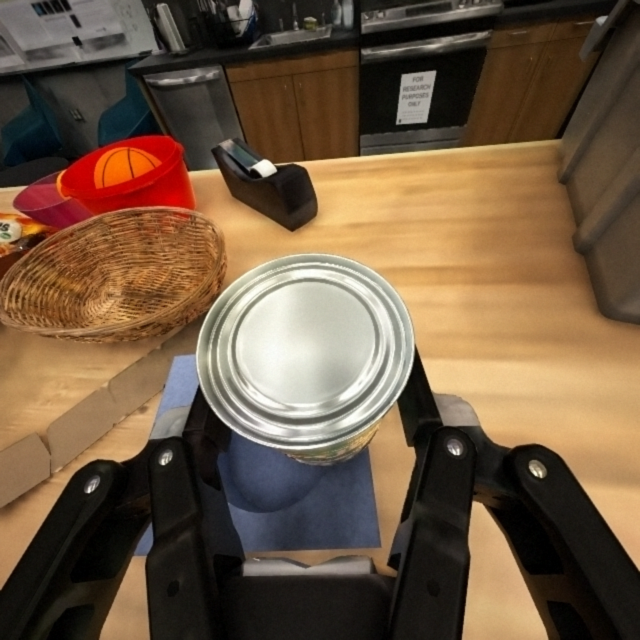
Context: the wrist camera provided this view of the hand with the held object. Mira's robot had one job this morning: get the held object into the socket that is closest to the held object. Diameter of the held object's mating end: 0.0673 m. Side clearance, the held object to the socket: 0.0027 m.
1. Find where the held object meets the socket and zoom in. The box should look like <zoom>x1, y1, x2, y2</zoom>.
<zoom>90, 270, 460, 640</zoom>
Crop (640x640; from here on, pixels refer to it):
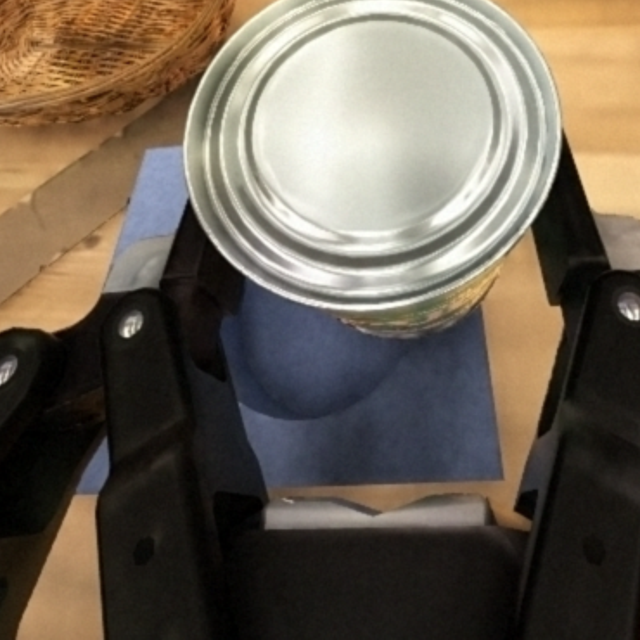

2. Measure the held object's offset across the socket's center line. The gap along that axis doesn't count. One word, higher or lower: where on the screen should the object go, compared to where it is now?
lower

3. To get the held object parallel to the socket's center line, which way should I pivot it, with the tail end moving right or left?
Left

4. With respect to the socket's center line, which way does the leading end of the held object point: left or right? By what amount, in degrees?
Left, 2 degrees

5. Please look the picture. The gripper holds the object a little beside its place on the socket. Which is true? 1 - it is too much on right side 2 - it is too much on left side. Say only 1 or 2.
1

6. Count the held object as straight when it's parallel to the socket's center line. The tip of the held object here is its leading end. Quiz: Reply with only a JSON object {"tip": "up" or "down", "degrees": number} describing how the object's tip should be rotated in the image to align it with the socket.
{"tip": "down", "degrees": 3}
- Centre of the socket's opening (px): (310, 278)
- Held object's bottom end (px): (400, 219)
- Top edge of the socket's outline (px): (321, 172)
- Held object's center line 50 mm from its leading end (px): (384, 159)
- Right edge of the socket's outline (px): (425, 275)
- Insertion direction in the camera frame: [0.12, 0.57, 0.81]
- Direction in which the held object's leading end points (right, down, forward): [0.08, 0.52, 0.85]
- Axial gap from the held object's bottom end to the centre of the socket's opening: 5.6 mm
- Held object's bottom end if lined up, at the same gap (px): (305, 274)
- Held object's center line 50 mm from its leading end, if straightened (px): (375, 148)
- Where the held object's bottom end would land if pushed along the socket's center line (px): (402, 225)
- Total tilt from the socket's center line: 4 degrees
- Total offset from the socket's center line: 33.2 mm
